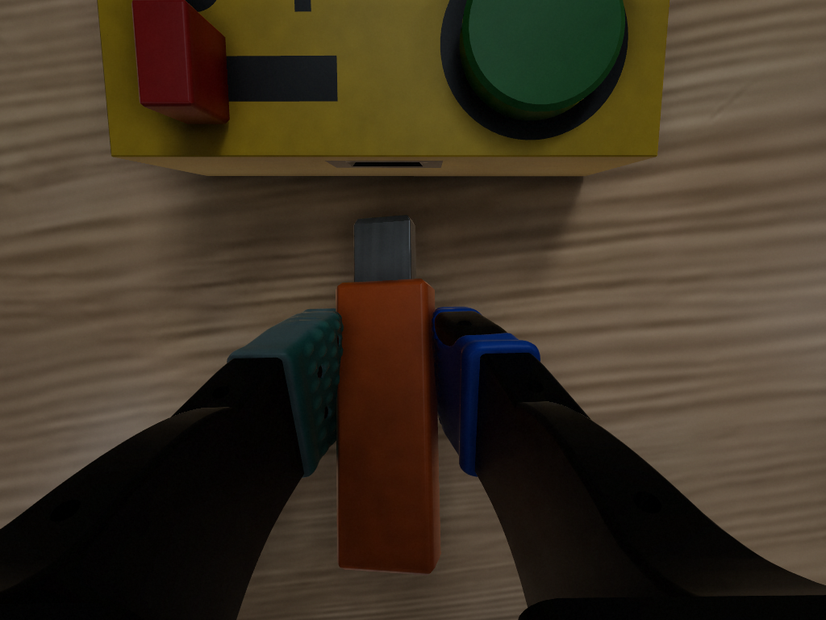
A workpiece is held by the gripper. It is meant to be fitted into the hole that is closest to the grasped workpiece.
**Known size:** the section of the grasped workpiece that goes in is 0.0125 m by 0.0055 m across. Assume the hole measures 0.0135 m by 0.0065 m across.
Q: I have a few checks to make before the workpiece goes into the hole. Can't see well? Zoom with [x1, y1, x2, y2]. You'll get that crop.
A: [210, 100, 580, 470]
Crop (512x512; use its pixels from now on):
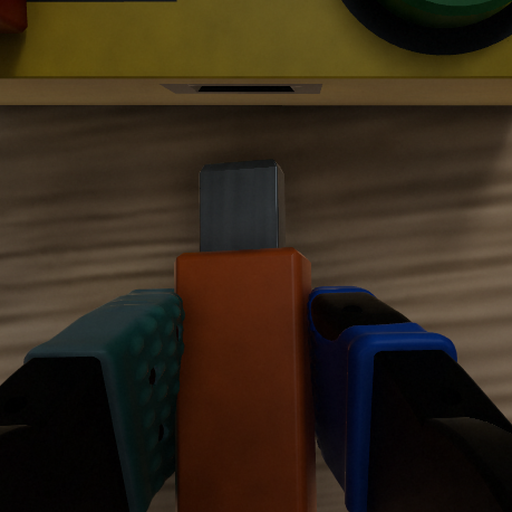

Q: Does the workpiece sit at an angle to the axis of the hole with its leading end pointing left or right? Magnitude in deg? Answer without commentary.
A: 0 degrees

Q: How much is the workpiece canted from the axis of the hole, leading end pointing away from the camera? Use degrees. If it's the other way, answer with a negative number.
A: 15

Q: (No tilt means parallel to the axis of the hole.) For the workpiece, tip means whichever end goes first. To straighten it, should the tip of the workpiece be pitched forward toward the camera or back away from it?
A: The tip should be pitched forward toward the camera.

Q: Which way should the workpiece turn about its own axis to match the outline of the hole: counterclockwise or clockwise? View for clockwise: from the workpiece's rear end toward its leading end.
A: clockwise

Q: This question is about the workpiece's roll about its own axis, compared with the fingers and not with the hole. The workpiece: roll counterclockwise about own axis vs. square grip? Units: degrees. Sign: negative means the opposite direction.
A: 11

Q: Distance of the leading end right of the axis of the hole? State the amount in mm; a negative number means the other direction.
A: -0.4

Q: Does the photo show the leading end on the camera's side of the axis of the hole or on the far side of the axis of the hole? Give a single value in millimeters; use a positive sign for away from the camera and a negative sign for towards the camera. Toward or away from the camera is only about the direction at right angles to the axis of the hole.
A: -1.6

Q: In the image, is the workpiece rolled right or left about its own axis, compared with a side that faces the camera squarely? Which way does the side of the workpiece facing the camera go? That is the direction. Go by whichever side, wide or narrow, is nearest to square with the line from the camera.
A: left

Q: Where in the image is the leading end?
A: [241, 164]

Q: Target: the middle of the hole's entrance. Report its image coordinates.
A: [244, 88]

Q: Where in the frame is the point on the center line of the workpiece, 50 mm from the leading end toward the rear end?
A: [246, 491]

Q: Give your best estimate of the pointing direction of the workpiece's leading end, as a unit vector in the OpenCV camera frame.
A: [-0.02, -1.00, 0.10]

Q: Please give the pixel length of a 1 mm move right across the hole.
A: 6.4

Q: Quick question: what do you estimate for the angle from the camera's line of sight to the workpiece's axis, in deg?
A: 75 degrees

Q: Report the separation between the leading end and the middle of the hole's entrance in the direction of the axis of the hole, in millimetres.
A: 11.6 mm

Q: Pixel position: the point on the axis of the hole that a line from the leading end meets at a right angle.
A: [244, 164]

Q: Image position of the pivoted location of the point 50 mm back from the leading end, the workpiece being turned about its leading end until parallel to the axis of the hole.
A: [244, 466]

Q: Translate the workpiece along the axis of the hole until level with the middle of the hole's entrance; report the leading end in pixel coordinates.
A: [241, 87]
